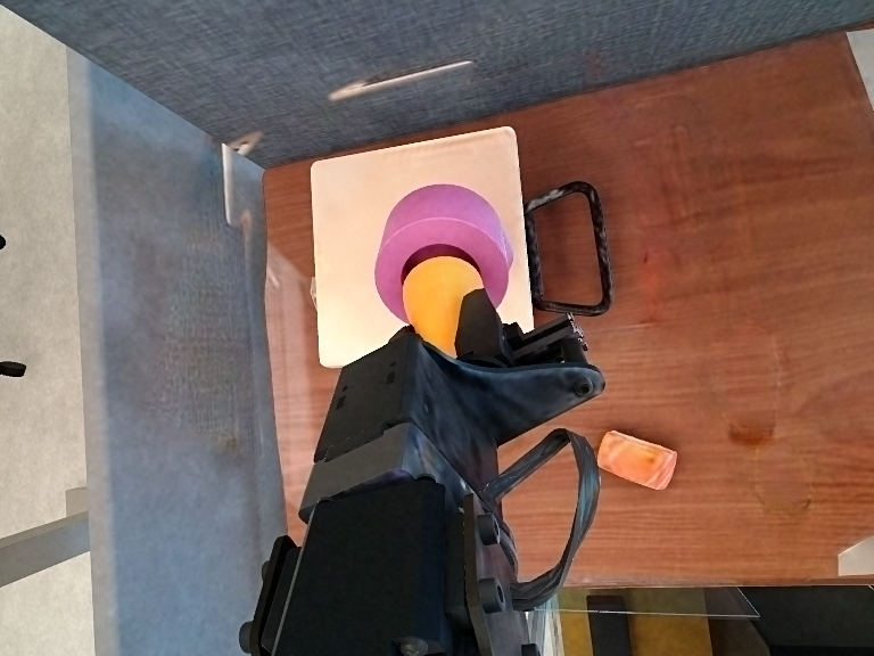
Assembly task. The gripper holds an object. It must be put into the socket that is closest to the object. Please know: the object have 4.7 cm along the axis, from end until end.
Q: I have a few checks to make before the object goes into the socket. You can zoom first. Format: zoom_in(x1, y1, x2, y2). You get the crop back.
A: zoom_in(370, 170, 570, 370)
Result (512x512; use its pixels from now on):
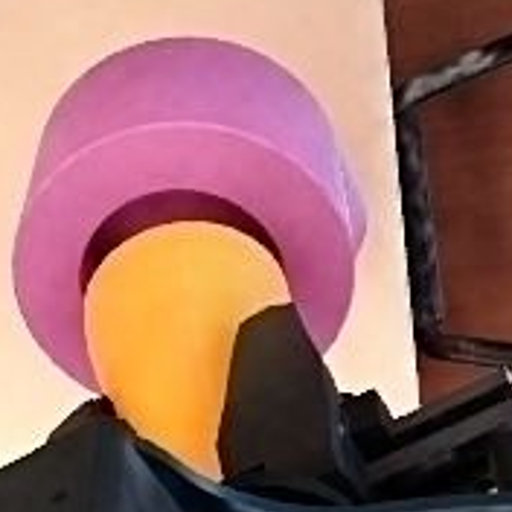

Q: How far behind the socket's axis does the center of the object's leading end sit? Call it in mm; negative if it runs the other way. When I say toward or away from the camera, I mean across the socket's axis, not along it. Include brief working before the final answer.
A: Leading end at (186, 301), socket at (183, 282)
Gap along the axis ≈ 6.3 mm
Pushed straight in, it lands at (187, 282)
Its miss has a component of 0.2 px away from the viewer
Scale that way ≈ 4.67 px/mm
Offset = 0.2 / 4.67 = 0.0 mm
Answer: 0.0

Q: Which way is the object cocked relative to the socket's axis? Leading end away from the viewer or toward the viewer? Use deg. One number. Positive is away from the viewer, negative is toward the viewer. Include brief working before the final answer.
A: If it were straight, the object would be seen about 33° from end-on
It's seen about 41° from end-on
Its rear end leans 41 - 33 = 8° away from the viewer, so its leading end points toward the viewer
Answer: -8

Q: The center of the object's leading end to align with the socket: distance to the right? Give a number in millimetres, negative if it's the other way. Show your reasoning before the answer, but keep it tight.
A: Leading end at (186, 301), socket at (183, 282)
Gap along the axis ≈ 6.3 mm
Pushed straight in, it lands at (187, 282)
Its miss has a component of 4.1 px to the right
Scale that way ≈ 5.48 px/mm
Offset = 4.1 / 5.48 = 0.7 mm
Answer: -0.7

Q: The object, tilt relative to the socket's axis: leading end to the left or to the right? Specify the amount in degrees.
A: Left, 8 deg

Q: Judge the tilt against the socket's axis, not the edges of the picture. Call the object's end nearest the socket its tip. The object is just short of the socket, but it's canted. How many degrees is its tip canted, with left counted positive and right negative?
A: +8°
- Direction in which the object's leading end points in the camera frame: [-0.11, -0.70, 0.71]
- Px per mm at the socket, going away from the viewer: 4.7
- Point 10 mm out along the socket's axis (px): (181, 312)
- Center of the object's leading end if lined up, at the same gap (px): (182, 301)
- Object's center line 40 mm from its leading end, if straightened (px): (180, 442)
